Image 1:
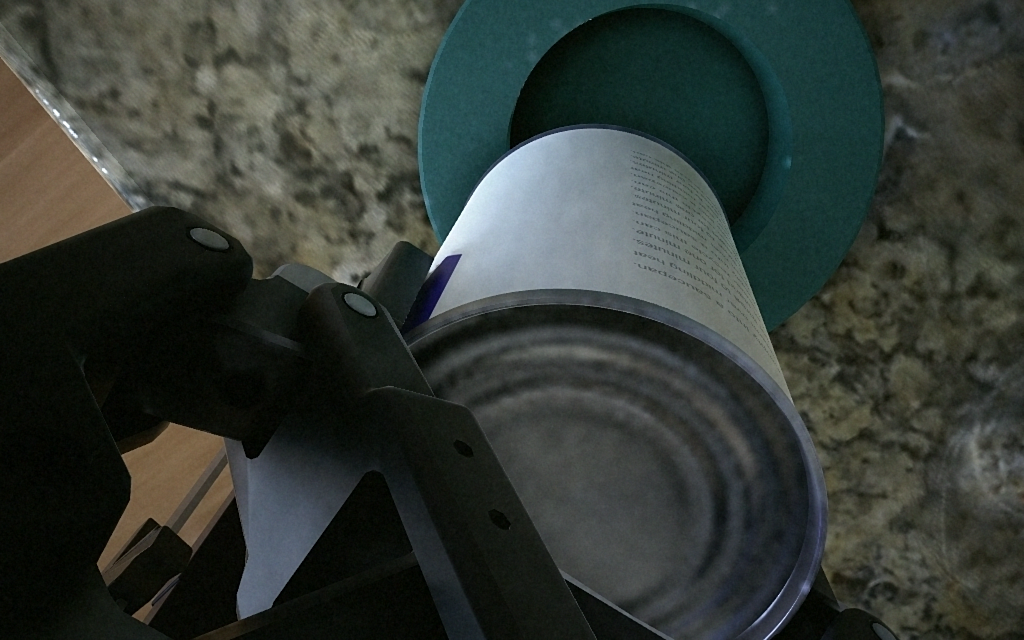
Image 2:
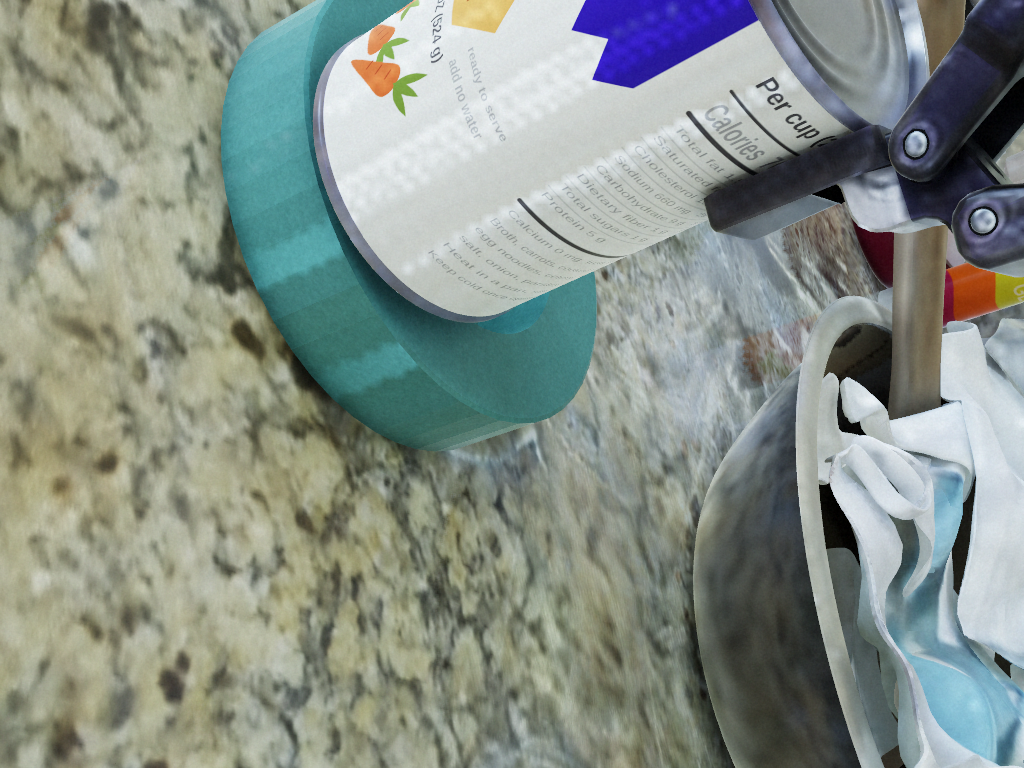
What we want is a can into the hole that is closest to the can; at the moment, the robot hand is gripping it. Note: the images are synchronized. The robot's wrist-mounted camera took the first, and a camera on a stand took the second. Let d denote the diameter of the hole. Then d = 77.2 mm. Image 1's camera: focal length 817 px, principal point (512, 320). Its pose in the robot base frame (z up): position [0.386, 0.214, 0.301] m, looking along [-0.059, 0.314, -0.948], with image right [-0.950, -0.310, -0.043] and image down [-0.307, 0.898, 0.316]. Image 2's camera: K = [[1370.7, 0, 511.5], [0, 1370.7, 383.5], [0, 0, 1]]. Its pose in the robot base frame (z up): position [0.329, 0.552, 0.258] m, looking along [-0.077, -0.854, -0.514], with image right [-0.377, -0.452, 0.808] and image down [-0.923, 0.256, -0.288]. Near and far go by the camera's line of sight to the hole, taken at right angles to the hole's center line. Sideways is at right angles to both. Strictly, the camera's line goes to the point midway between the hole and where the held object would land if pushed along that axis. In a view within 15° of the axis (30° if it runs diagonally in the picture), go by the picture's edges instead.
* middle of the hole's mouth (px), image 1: (647, 155)

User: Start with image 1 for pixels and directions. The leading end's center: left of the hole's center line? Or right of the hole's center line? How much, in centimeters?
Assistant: left, 1.5 cm

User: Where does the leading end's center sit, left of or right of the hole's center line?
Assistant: left
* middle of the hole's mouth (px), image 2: (470, 196)
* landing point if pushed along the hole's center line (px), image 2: (401, 191)
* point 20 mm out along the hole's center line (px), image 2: (531, 168)

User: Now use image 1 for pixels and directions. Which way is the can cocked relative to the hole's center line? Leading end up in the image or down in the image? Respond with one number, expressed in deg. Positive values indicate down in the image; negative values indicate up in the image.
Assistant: -6

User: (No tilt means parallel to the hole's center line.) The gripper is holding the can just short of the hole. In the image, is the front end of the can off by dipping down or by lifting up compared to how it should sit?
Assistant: up
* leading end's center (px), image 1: (591, 262)
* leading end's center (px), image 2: (432, 177)
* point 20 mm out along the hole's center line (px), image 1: (656, 165)
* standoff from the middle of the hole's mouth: 1.0 cm

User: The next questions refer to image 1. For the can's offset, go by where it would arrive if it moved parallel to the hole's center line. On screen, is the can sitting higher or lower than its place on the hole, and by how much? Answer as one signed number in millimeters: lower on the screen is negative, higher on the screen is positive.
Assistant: -27 mm

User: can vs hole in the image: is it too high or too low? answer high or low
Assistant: low
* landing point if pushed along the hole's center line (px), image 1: (589, 253)
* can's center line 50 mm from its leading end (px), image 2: (588, 90)
